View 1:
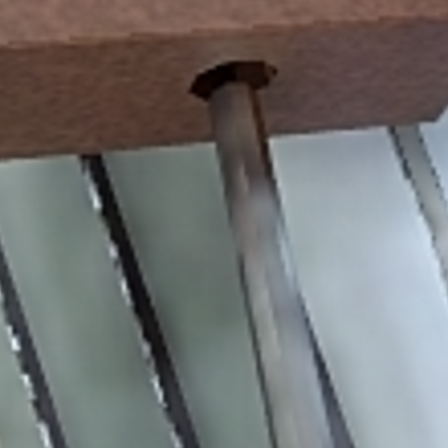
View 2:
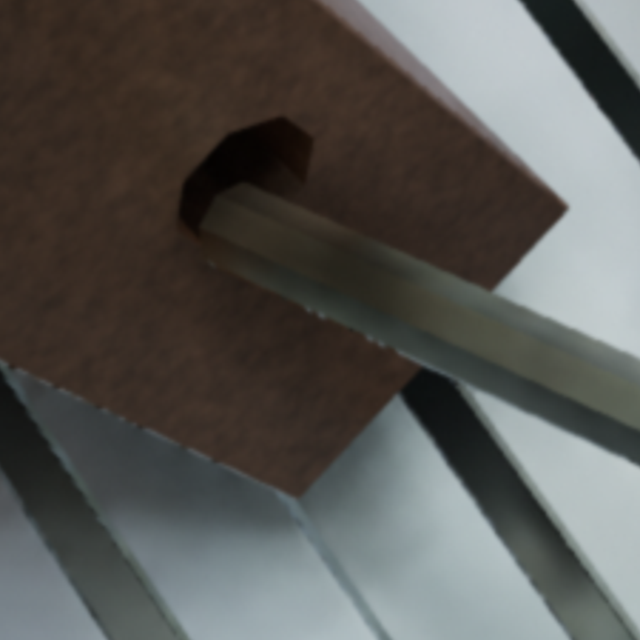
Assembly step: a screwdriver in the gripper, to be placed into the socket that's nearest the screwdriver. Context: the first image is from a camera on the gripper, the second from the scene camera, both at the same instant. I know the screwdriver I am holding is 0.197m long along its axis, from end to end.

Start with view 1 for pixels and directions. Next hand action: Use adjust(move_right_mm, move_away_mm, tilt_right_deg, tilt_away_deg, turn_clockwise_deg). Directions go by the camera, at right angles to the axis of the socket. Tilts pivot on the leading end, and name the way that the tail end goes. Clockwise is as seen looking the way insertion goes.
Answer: adjust(0.5, -2.5, 1, 19, 0)
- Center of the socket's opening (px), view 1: [233, 80]
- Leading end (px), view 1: [232, 99]
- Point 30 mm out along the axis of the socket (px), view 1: [286, 325]
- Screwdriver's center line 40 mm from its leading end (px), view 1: [291, 385]
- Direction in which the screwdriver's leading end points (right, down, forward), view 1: [-0.17, -0.77, 0.62]
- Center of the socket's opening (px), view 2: [245, 183]
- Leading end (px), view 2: [233, 226]
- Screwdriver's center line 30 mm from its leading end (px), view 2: [590, 390]
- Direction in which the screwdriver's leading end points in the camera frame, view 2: [-0.81, -0.34, 0.48]
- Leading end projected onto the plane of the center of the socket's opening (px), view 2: [221, 214]
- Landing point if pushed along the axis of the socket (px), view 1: [230, 89]

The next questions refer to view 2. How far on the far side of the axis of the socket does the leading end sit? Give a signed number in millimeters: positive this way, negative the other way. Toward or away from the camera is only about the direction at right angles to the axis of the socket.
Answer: 1

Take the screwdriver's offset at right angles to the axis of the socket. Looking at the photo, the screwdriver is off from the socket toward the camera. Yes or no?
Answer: No
